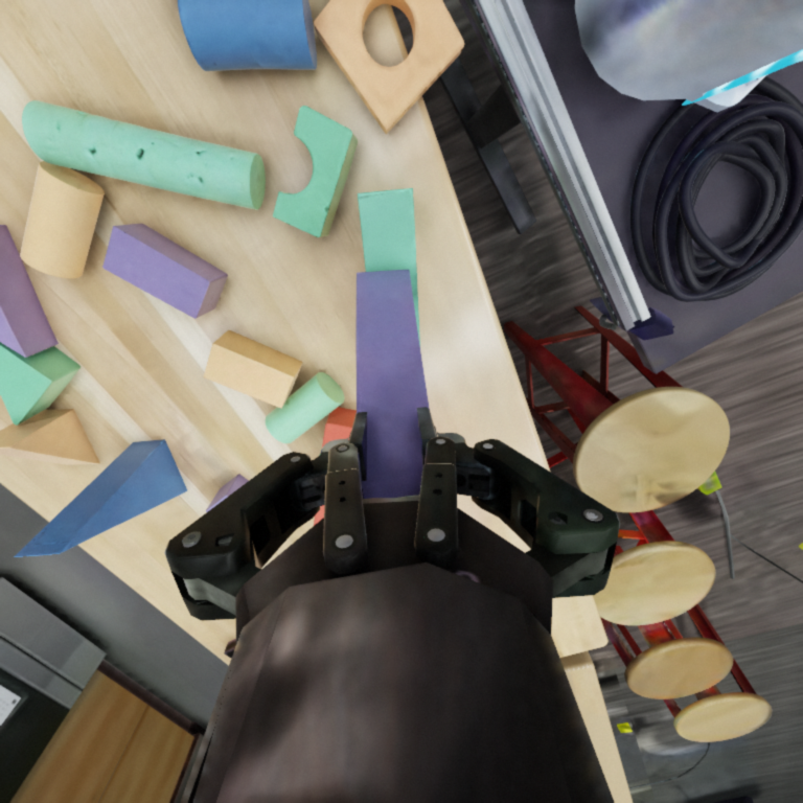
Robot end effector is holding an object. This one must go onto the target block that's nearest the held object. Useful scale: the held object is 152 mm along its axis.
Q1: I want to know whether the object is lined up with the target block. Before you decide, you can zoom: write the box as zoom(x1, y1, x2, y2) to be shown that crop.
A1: zoom(180, 70, 550, 440)
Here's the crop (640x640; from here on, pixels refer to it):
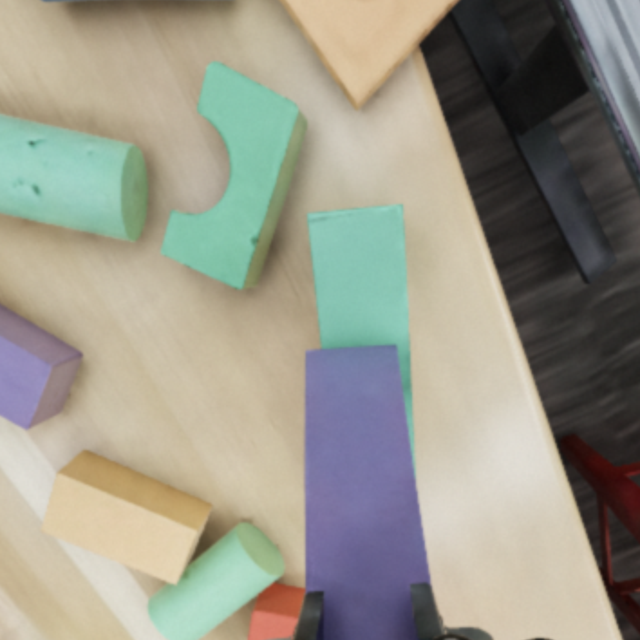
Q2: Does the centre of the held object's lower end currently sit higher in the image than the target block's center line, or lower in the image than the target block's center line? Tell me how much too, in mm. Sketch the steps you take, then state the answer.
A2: Leading end at [357, 436], target block at [370, 409]
Gap along the axis ≈ 2.1 mm
Pushed straight on, it lands at [357, 435]
Its miss has a component of 25.7 px toward the bottom of the picture
Scale that way ≈ 2.29 px/mm
Offset = 25.7 / 2.29 = 11.2 mm
=> 11.2 mm lower
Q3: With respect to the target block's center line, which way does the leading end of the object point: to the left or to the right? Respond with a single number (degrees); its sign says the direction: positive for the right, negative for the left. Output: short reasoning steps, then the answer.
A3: Leading end at [357, 436]
50 mm back along its center line: [355, 475]
If it were straight, that would be at [355, 475]
The difference has a component of 0.0 px to the left
At about 2.74 px/mm, that's 0.0 / 2.74 = 0.0 mm
Its rear end leans asin(0.0 / 50) = 0° that way
=> 0
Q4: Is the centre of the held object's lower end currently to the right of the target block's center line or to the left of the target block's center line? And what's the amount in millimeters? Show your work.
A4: Leading end at [357, 436], target block at [370, 409]
Gap along the axis ≈ 2.1 mm
Pushed straight on, it lands at [357, 435]
Its miss has a component of 12.8 px to the left
Scale that way ≈ 2.31 px/mm
Offset = 12.8 / 2.31 = 5.5 mm
=> 5.5 mm left
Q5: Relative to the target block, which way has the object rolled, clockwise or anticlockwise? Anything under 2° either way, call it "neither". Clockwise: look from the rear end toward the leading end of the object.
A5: neither
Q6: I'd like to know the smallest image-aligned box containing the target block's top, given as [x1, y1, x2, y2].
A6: [304, 203, 421, 568]
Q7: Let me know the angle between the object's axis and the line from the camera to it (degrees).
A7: 16
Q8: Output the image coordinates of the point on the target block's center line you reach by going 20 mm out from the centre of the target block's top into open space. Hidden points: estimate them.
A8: [370, 421]
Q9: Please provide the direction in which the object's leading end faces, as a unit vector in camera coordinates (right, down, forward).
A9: [-0.02, -0.47, 0.88]
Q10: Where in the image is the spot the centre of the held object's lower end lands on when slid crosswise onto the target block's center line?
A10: [370, 410]
